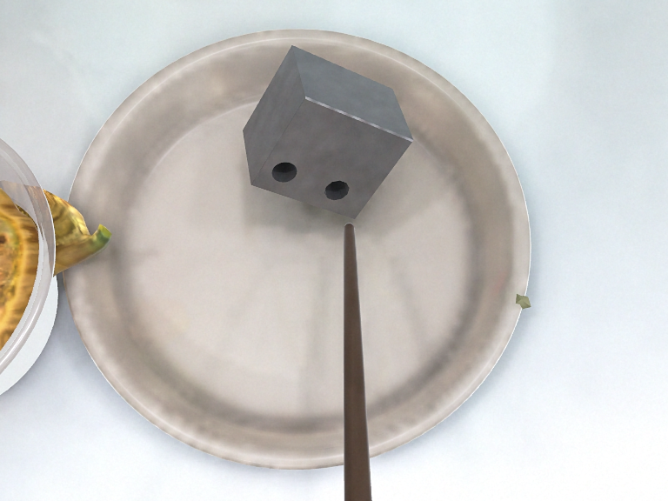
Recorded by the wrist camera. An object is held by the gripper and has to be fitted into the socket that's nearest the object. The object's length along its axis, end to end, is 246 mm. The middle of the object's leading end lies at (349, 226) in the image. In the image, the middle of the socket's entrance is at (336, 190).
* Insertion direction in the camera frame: [-0.17, -0.69, 0.70]
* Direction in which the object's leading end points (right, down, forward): [0.00, -0.56, 0.83]
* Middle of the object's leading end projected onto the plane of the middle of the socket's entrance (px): (338, 186)
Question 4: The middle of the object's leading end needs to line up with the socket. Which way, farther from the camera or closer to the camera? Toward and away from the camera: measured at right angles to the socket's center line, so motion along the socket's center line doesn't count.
Farther
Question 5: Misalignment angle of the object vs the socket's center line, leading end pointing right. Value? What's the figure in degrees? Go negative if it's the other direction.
7
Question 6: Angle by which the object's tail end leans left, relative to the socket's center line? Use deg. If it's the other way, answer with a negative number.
7
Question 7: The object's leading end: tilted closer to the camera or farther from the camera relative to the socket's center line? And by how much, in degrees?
12° farther
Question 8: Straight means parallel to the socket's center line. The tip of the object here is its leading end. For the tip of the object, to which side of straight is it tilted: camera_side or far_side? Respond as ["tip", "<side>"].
["tip", "far_side"]
